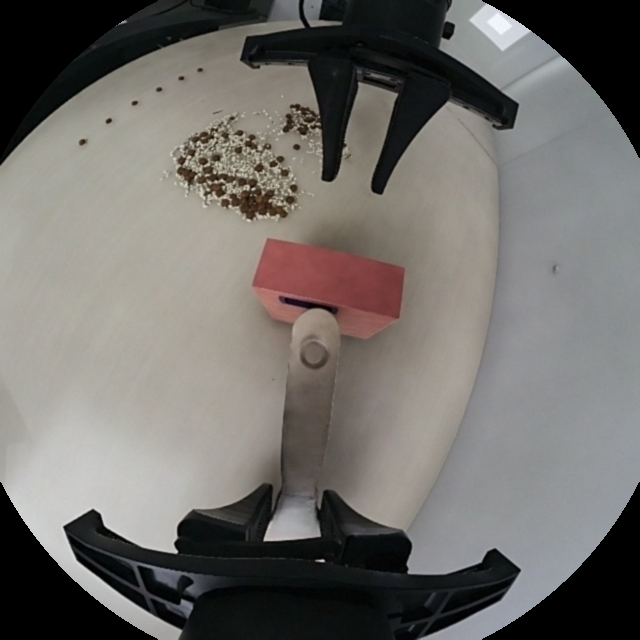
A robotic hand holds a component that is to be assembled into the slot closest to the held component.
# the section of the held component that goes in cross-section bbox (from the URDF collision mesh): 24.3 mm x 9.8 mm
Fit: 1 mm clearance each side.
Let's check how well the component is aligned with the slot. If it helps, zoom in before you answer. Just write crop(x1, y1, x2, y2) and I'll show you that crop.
crop(200, 290, 410, 500)
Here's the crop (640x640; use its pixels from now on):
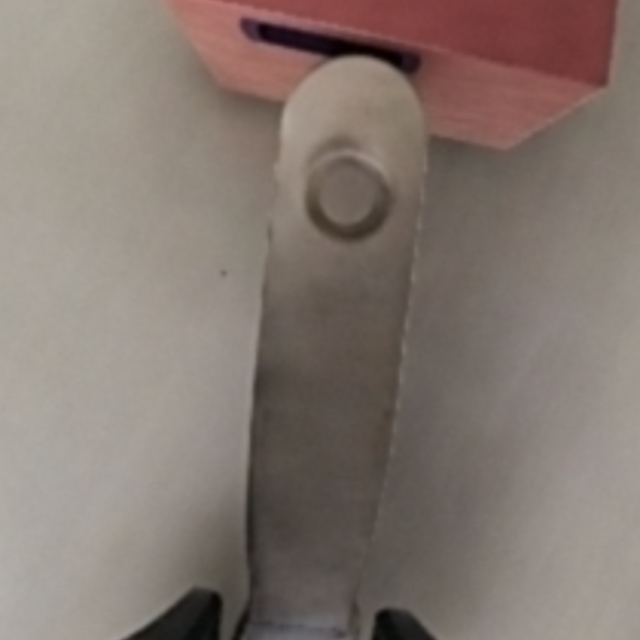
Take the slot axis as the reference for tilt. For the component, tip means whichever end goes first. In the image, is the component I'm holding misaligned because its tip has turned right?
No
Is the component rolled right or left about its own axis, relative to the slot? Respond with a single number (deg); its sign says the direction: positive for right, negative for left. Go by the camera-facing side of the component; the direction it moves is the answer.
+1
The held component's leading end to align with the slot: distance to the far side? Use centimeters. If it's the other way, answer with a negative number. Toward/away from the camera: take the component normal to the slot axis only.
+0.8
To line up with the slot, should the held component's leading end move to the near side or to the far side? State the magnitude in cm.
far side, 0.8 cm
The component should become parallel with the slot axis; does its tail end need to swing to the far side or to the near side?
near side
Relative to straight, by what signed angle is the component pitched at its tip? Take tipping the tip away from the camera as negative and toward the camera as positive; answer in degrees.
+5°
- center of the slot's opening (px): (329, 46)
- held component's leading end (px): (363, 56)
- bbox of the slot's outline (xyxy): [254, 21, 405, 70]
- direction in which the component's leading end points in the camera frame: [0.11, -0.99, 0.12]
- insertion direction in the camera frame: [0.21, -0.95, 0.22]
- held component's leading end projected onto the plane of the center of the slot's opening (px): (366, 41)
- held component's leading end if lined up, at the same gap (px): (326, 60)
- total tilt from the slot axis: 8°
